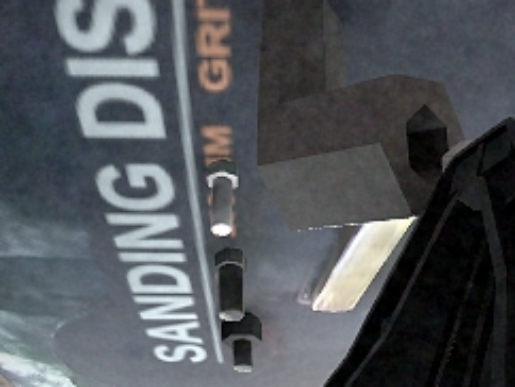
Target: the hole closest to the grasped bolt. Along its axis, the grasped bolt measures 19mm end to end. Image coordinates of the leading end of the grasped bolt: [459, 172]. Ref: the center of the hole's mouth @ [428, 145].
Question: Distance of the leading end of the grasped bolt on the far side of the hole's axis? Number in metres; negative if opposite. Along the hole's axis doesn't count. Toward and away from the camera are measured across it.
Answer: +0.002

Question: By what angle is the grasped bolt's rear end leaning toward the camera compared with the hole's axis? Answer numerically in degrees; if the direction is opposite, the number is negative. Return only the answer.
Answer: +15

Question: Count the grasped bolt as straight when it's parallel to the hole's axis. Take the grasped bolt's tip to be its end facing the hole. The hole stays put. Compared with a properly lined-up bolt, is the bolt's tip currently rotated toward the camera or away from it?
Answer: The tip is rotated 15° away from the camera.

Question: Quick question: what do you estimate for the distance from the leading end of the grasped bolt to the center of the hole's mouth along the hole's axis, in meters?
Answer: 0.004
